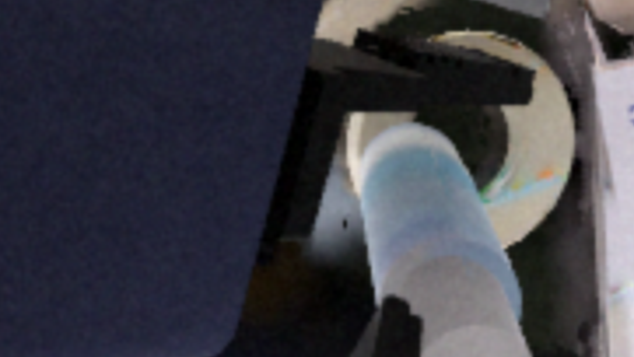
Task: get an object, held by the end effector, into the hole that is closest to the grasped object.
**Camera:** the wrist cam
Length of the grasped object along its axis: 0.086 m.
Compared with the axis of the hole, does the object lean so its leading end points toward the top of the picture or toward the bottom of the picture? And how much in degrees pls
13 degrees up
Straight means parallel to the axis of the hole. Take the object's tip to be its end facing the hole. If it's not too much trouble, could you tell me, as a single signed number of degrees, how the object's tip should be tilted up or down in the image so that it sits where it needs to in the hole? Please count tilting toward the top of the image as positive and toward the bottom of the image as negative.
-13°
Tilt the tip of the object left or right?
Left
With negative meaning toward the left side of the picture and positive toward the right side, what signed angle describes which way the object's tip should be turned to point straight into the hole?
-5°
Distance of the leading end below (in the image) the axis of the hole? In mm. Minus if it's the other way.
5.4
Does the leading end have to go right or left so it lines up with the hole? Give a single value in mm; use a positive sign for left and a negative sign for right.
-13.8
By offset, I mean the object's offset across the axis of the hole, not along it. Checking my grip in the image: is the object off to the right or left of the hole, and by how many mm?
Left, 13.8 mm
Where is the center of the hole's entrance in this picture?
[468, 144]
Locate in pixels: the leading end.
[410, 173]
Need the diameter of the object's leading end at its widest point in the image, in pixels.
102
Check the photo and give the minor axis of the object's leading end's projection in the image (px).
98
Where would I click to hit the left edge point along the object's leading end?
[357, 173]
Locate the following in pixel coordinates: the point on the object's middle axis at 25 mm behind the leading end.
[423, 216]
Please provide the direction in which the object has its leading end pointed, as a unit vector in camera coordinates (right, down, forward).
[-0.16, -0.28, 0.94]
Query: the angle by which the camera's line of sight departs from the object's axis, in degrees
19
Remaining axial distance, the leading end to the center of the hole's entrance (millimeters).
Hard to tell when looking along the axis: probably 0 to 18 mm. A side view would settle it.
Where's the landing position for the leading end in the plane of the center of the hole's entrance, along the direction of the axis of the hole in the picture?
[404, 171]
